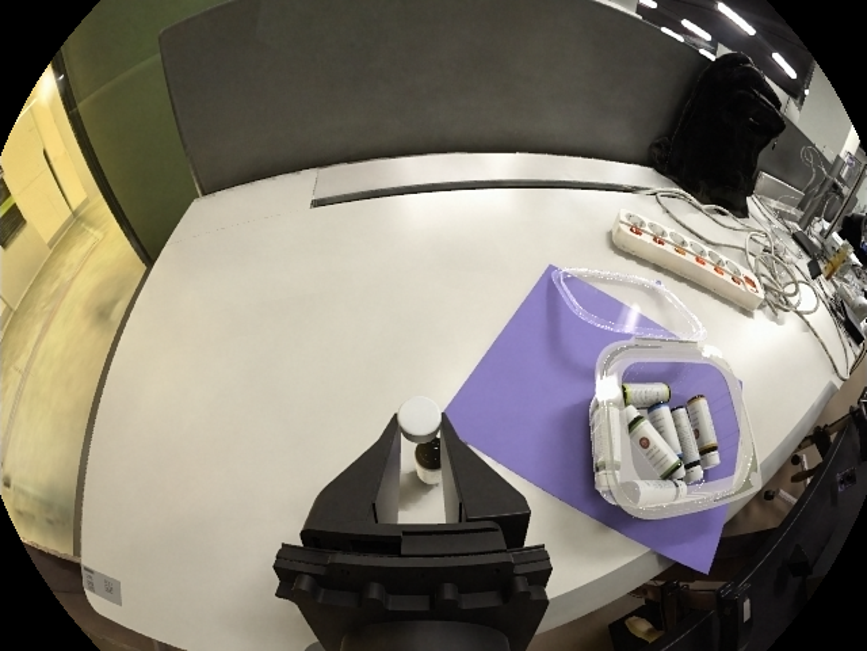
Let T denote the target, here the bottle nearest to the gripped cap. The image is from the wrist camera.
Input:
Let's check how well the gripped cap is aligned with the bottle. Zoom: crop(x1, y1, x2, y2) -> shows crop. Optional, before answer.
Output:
crop(340, 360, 480, 500)
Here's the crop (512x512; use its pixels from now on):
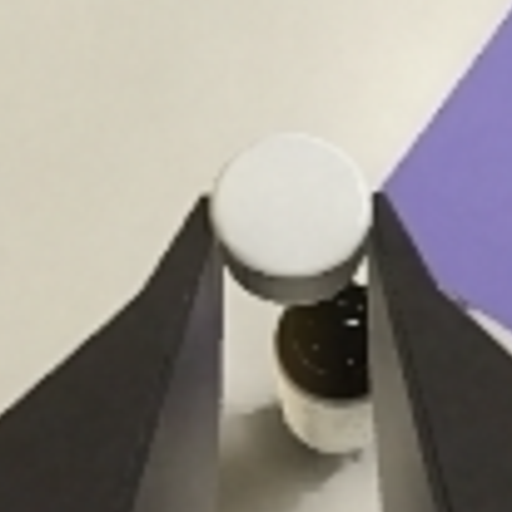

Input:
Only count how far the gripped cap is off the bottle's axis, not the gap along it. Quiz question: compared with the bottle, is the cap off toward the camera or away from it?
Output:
Away from it

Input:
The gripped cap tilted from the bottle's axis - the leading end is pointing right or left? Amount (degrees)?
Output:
0 deg

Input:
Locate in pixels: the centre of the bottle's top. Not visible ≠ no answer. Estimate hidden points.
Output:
[340, 326]

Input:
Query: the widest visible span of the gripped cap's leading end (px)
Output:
151 px

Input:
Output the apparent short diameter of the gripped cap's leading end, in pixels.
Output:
137 px

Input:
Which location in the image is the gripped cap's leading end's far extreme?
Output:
[292, 168]

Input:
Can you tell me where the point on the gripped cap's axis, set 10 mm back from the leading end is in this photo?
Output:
[291, 212]

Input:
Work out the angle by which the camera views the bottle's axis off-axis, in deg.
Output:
15 deg

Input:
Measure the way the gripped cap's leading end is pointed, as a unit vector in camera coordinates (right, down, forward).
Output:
[-0.01, 0.60, 0.80]

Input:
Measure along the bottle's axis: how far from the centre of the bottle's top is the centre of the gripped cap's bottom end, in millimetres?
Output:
Hard to tell at this size: probably 25 to 47 mm. A closer look would settle it.

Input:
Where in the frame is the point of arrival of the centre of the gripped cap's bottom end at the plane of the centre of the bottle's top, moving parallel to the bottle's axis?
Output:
[298, 314]

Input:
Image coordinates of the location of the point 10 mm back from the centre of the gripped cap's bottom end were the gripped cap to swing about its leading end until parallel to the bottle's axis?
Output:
[291, 211]
